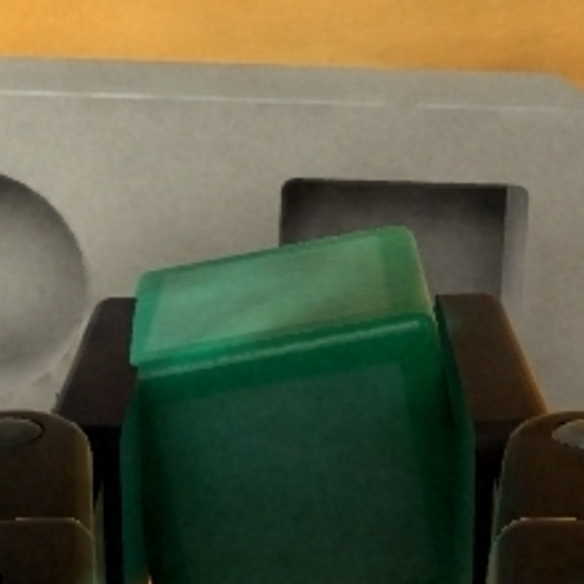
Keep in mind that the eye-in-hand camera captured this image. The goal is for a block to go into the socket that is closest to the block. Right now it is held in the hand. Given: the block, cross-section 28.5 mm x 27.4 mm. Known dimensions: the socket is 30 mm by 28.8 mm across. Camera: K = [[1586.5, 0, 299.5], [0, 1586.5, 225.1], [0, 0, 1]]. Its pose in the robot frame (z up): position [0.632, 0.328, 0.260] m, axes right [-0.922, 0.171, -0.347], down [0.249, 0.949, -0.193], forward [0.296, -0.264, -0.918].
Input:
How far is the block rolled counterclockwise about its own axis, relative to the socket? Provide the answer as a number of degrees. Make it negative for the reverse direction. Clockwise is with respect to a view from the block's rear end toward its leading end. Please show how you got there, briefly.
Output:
Across its leading end, its midline runs from [161, 394] to [433, 345]
Matched to the socket, that would run from [158, 365] to [435, 375]
So it's rolled about 13° counterclockwise
=> 13
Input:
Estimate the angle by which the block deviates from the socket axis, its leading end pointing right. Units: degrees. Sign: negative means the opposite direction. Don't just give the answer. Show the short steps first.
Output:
Leading end at [297, 370]
20 mm back along its center line: [297, 448]
If it were straight, that would be at [301, 435]
The difference has a component of 4.5 px left
At about 11.0 px/mm, that's 4.5 / 11.0 = 0.4 mm
Its rear end leans asin(0.4 / 20) = 1° that way, so its leading end points right
=> 1
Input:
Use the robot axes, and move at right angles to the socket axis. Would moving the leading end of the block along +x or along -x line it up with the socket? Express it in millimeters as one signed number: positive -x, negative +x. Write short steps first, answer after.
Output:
Move right ≈ 13.2 mm, along [-0.92, 0.16, -0.37]
Move down in the image ≈ 0.1 mm, along [0.30, 0.88, -0.38]
x: 13.2 × -0.92 + 0.1 × 0.3 = -12.1 mm
=> 12.1
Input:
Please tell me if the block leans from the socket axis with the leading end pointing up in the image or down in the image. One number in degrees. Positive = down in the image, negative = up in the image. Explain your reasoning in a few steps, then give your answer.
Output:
Leading end at [297, 370]
20 mm back along its center line: [297, 448]
If it were straight, that would be at [301, 435]
The difference has a component of 13.8 px down in the image
At about 10.47 px/mm, that's 13.8 / 10.47 = 1.3 mm
Its rear end leans asin(1.3 / 20) = 4° that way, so its leading end points up in the image
=> -4
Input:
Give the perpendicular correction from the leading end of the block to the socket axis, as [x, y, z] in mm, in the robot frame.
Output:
[-12.1, 2.2, -4.8]
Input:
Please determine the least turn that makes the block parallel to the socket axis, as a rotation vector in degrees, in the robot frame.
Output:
[3, -2, 2]
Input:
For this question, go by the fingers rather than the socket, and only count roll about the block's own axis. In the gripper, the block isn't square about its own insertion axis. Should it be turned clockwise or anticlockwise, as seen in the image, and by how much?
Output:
clockwise, 11°
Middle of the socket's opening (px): [400, 297]
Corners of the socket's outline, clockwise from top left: [281, 177], [530, 185], [515, 413], [273, 407]
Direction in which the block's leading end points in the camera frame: [0.00, -0.27, 0.96]
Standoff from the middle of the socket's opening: 30.4 mm
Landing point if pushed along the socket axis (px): [292, 297]
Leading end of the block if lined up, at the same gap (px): [424, 370]
